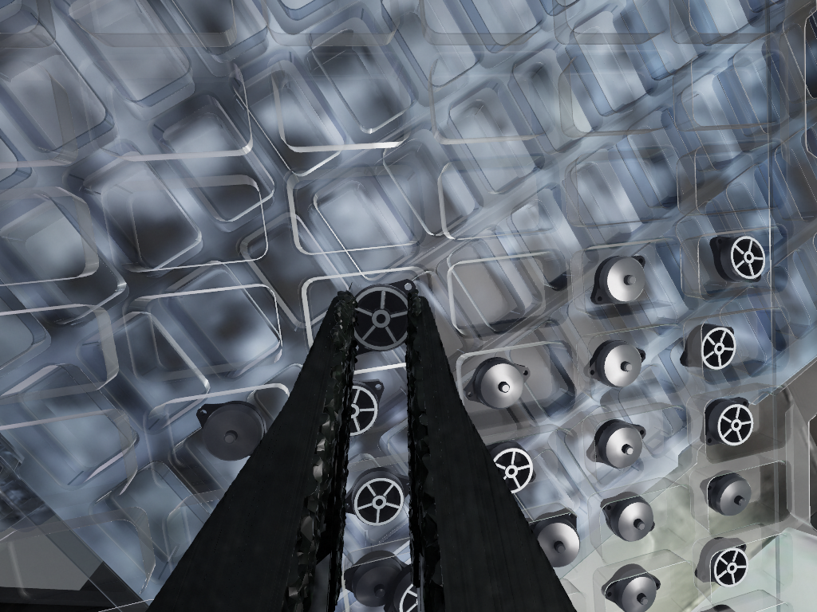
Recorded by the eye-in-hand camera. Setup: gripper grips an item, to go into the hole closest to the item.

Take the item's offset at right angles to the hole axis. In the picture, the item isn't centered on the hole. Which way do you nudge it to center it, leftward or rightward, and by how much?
Leftward, 2.1 mm

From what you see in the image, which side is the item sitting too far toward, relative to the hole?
The right

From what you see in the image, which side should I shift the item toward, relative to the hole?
The left

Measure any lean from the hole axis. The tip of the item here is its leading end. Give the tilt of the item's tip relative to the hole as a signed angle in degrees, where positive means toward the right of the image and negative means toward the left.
+9°
